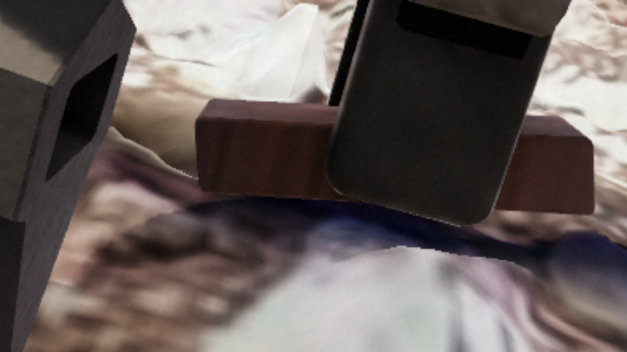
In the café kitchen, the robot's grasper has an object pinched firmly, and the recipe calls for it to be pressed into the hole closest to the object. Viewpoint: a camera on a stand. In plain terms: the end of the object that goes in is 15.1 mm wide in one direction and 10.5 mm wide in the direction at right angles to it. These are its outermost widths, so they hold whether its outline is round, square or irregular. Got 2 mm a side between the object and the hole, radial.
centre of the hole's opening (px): (83, 113)
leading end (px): (199, 141)
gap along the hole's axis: 16.5 mm
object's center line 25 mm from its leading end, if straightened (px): (368, 203)
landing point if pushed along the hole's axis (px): (88, 101)
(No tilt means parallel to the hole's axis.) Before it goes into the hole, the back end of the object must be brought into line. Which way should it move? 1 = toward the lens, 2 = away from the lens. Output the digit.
2
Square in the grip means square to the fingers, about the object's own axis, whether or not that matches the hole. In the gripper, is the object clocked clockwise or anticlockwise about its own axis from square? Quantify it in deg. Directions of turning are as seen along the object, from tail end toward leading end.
5° clockwise
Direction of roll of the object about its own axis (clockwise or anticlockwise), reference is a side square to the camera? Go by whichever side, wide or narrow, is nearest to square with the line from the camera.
anticlockwise
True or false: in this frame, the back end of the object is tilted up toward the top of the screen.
True
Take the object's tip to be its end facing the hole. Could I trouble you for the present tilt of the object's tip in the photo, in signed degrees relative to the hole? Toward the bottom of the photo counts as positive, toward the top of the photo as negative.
+17°
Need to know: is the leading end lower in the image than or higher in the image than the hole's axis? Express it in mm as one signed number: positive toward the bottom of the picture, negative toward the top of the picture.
-1.8
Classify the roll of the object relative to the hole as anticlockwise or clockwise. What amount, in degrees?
7° clockwise
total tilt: 18°
